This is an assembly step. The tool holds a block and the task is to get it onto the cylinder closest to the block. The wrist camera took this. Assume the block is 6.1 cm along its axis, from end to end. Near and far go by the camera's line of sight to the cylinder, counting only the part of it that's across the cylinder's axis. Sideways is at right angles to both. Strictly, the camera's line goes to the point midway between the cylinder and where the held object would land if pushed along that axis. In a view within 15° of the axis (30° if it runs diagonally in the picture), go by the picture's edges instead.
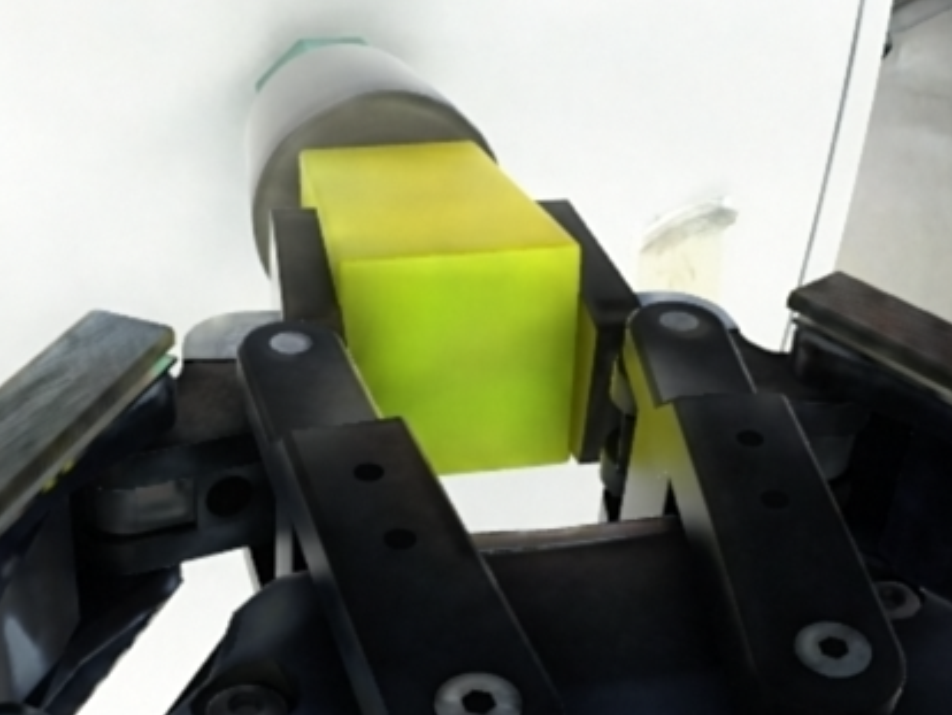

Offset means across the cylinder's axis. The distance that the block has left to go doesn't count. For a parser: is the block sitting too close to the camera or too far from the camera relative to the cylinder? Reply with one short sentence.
It is too far from the camera.
